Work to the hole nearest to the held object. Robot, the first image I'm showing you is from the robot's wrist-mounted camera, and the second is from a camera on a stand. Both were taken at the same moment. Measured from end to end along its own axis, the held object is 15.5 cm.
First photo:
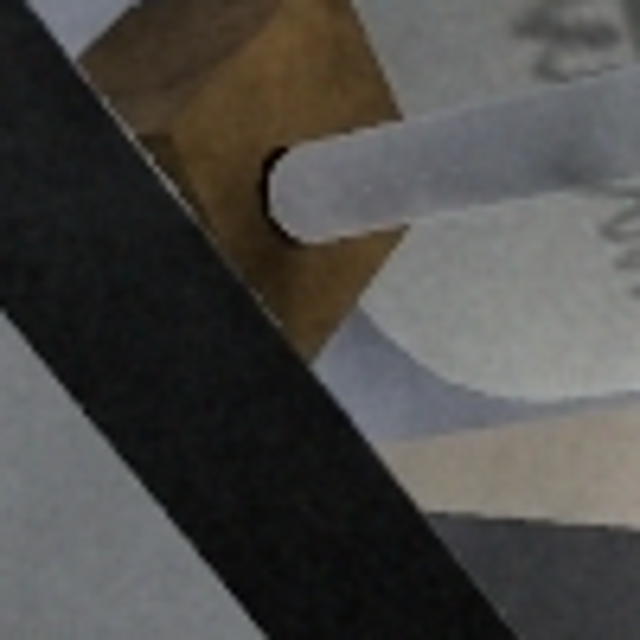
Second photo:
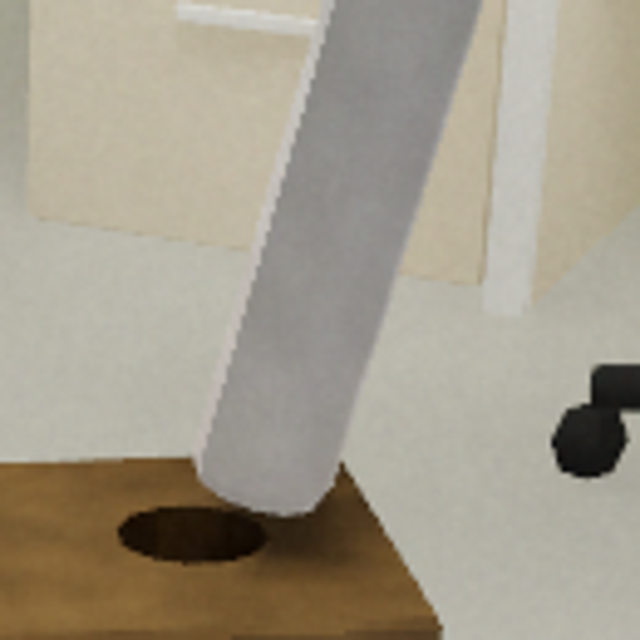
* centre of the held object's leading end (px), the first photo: [296, 196]
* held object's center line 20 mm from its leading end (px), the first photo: [472, 157]
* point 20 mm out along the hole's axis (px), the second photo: [207, 189]
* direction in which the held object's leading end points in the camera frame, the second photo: [-0.22, 0.83, 0.51]
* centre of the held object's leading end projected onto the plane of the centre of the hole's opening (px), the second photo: [252, 541]
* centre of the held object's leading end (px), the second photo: [255, 491]
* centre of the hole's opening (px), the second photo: [192, 534]
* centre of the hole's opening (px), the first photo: [288, 197]

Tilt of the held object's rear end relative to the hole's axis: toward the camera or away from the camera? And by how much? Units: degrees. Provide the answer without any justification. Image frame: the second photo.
3° toward

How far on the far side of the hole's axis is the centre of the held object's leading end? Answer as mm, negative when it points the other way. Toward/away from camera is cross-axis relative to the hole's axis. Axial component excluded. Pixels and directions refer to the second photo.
-1
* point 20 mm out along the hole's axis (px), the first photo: [492, 154]
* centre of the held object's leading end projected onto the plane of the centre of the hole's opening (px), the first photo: [265, 202]
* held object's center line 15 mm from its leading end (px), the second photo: [330, 243]

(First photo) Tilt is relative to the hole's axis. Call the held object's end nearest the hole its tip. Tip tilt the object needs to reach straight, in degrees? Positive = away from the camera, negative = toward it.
-13°

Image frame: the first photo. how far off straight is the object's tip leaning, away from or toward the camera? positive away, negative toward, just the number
+13°
